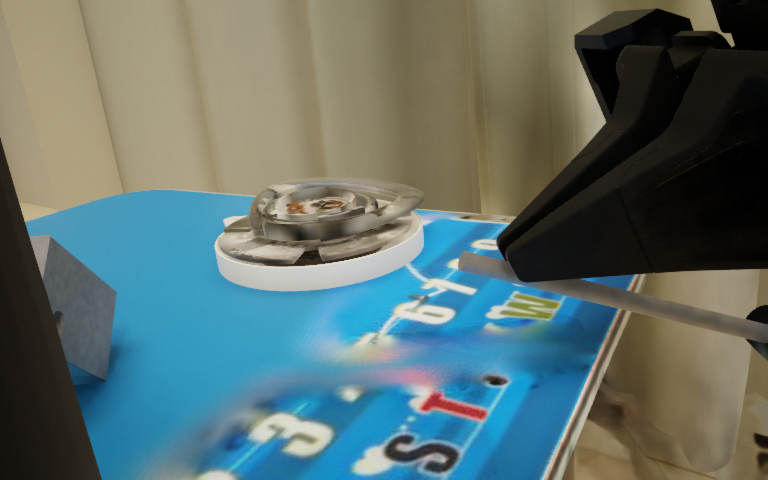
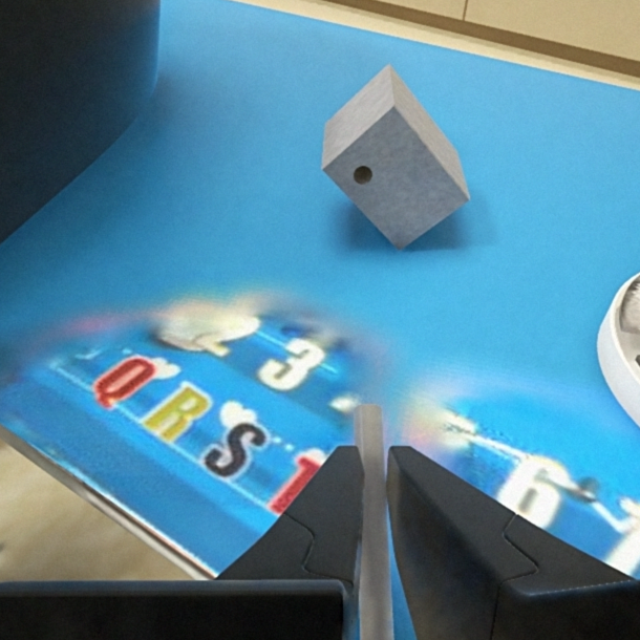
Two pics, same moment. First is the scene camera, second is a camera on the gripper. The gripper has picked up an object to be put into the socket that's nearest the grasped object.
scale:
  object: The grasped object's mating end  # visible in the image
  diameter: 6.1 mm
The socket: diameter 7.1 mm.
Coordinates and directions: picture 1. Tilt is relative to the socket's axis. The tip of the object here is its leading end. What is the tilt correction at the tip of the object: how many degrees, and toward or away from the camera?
11° away from the camera
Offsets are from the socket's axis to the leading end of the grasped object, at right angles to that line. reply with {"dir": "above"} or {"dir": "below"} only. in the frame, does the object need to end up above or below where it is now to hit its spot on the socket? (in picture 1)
{"dir": "below"}
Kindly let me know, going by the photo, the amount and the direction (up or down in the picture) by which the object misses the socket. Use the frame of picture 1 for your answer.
Up, 7.2 mm
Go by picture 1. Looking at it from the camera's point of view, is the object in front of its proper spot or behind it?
front
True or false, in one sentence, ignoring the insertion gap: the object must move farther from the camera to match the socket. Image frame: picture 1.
True, it must move farther from the camera.
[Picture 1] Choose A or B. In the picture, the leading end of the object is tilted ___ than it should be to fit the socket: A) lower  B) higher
B
